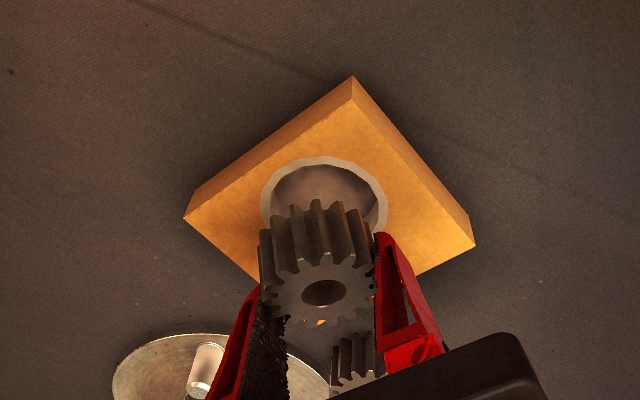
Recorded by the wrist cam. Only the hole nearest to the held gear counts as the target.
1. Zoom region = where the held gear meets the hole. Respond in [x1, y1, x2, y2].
[170, 90, 420, 340]
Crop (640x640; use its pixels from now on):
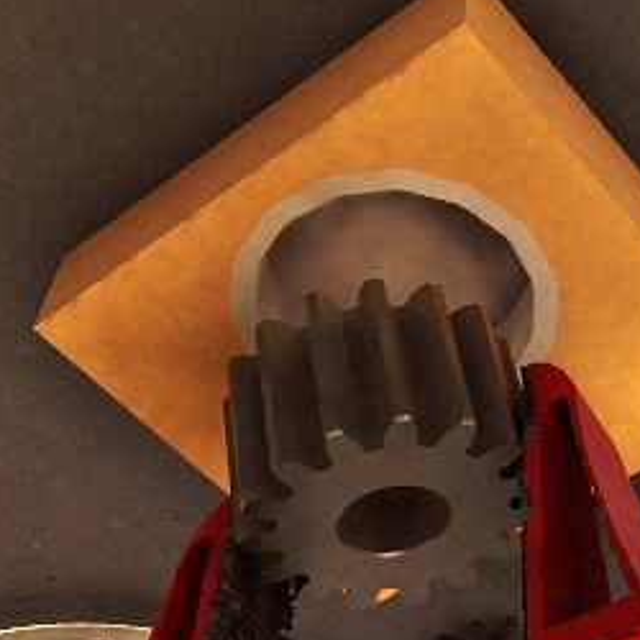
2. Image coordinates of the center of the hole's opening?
(392, 310)
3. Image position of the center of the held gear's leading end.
(367, 381)
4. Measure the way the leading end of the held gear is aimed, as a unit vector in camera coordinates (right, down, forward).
[-0.15, -0.69, 0.71]
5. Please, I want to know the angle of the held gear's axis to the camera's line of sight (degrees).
49 degrees
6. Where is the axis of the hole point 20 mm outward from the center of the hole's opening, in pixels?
(383, 394)
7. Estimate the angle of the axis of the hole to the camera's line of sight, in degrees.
38 degrees
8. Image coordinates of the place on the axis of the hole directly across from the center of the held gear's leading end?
(385, 379)
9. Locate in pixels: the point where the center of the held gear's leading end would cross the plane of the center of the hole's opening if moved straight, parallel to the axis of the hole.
(376, 312)
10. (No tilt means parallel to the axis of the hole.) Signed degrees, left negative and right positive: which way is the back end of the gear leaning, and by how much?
+13°
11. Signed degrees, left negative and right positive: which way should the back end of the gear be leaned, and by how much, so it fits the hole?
-13°
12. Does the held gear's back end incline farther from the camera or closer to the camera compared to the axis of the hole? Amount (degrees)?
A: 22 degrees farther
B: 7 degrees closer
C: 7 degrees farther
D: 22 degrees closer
C
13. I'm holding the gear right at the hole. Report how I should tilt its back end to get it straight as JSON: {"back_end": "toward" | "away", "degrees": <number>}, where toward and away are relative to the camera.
{"back_end": "toward", "degrees": 7}
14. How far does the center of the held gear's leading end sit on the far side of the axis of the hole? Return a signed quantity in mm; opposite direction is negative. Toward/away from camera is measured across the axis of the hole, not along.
0.8
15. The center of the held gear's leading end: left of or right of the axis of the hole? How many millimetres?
Left, 2.5 mm
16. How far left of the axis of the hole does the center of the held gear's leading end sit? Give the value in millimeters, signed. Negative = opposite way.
2.5
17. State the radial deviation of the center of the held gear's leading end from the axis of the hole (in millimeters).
2.6 mm
